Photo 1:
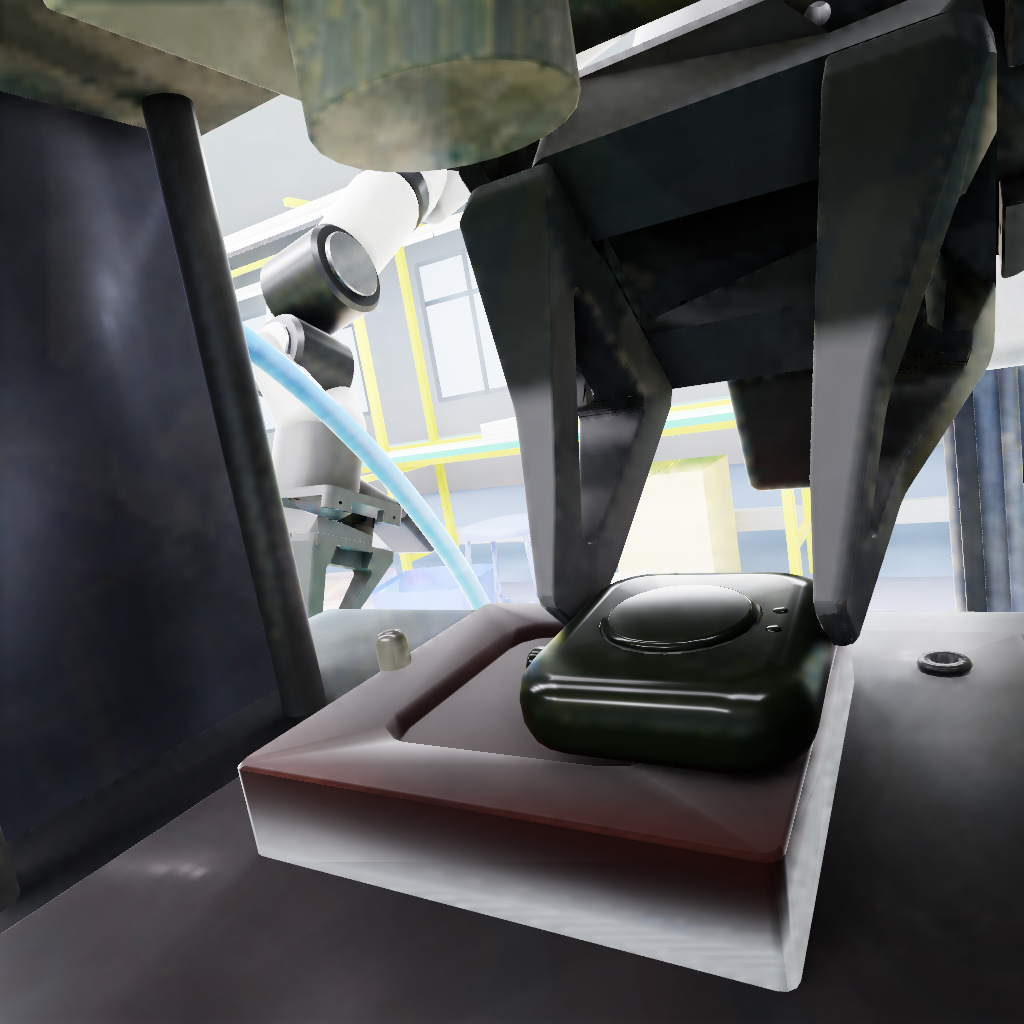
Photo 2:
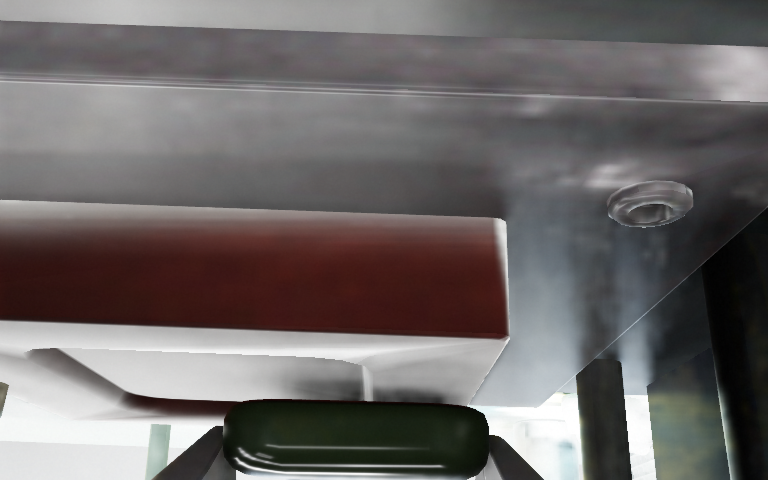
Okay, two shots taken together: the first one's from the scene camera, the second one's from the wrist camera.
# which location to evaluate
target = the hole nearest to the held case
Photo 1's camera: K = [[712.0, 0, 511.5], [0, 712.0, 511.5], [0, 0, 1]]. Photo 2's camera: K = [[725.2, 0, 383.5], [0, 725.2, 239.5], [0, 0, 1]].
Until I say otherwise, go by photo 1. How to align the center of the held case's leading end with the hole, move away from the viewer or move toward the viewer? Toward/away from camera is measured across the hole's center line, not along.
away
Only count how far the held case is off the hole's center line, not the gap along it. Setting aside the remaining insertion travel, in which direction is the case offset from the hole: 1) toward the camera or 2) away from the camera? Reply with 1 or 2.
1
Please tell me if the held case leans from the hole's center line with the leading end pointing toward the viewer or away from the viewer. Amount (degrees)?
4 degrees away
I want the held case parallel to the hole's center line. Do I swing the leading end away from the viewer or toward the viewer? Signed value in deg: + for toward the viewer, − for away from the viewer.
4
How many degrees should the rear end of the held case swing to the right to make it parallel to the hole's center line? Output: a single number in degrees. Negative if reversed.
1
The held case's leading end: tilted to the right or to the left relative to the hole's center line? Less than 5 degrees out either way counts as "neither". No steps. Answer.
neither
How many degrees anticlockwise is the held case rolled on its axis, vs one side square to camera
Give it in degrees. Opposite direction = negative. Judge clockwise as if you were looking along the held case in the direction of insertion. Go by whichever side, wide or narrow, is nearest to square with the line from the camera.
-19
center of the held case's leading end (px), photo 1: [688, 681]
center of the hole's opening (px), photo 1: [569, 675]
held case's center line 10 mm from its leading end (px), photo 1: [678, 619]
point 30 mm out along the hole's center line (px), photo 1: [541, 502]
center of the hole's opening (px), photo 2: [224, 392]
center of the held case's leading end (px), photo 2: [359, 415]
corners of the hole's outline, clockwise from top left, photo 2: [0, 345], [371, 359], [373, 423], [128, 414]
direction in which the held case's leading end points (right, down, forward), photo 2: [0.03, -0.95, 0.32]
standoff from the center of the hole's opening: 2.1 mm
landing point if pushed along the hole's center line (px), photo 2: [360, 402]
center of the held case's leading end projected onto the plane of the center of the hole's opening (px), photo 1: [690, 694]
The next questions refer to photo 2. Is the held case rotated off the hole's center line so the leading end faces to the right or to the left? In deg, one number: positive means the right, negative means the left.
-1
